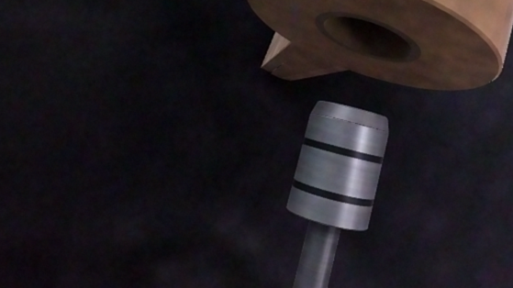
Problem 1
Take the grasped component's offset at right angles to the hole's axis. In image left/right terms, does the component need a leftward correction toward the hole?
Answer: Yes
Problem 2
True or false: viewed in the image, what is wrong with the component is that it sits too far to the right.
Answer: True
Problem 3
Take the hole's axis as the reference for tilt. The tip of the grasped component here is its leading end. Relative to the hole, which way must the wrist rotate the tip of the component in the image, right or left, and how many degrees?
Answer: Right, 5.2 degrees
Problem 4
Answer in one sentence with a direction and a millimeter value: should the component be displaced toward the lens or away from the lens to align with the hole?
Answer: It should be displaced 5.1 mm toward the lens.
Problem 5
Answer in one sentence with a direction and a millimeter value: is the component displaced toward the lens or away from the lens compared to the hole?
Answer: It is displaced 5.1 mm away from the lens.
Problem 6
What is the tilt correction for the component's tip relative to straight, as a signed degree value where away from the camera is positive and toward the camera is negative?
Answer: +8.9°
